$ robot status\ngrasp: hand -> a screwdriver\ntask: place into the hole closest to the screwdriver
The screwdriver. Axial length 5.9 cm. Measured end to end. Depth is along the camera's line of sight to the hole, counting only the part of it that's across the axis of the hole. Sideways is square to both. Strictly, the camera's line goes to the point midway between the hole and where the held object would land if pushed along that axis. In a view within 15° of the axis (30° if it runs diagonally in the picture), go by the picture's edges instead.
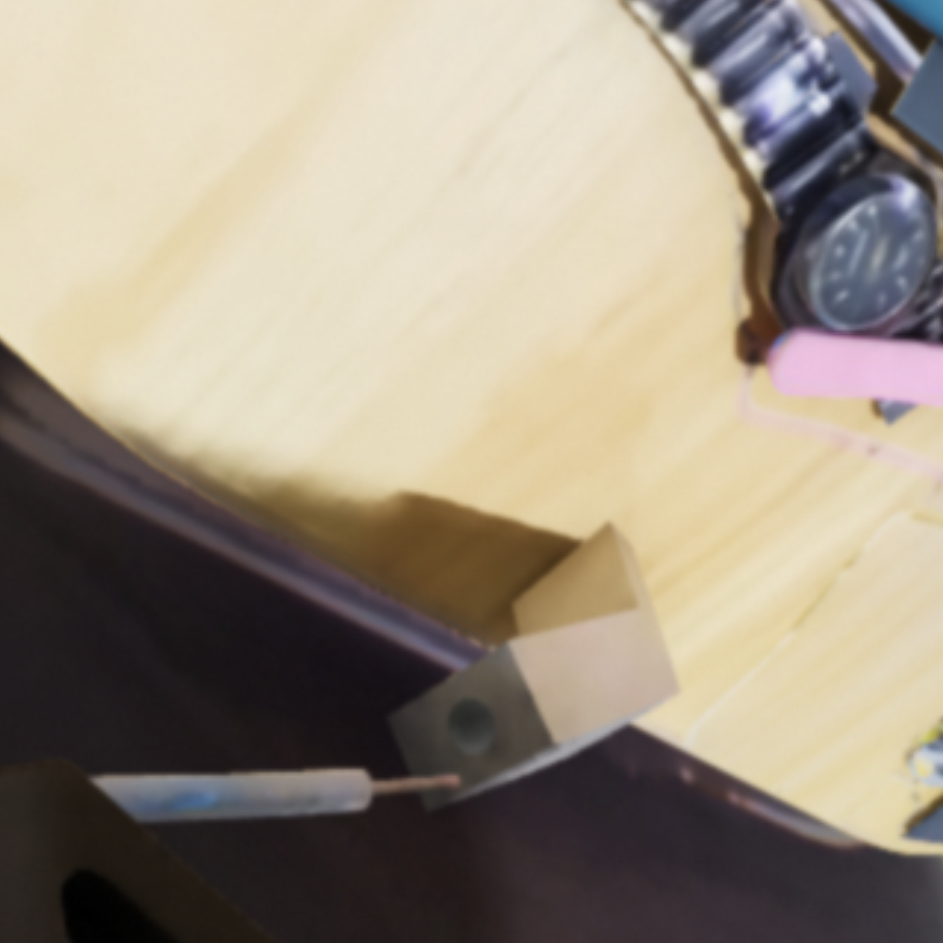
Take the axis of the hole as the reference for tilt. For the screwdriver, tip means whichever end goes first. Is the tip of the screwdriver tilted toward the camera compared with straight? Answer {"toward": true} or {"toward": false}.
{"toward": true}
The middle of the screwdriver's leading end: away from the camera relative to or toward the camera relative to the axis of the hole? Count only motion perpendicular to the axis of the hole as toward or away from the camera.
toward
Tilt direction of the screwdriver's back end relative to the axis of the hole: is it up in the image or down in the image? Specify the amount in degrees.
12° up
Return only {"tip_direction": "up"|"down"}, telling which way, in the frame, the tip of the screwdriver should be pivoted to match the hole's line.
{"tip_direction": "up"}
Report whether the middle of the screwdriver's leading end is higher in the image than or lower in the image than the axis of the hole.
lower
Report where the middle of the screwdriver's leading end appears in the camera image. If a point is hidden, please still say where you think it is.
(456, 781)
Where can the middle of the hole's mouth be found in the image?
(470, 726)
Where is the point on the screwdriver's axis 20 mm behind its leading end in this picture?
(322, 791)
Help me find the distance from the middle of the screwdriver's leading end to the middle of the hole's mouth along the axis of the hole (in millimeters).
9.7
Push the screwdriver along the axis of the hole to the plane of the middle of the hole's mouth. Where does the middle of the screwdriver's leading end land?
(496, 766)
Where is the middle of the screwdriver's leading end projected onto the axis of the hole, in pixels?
(429, 738)
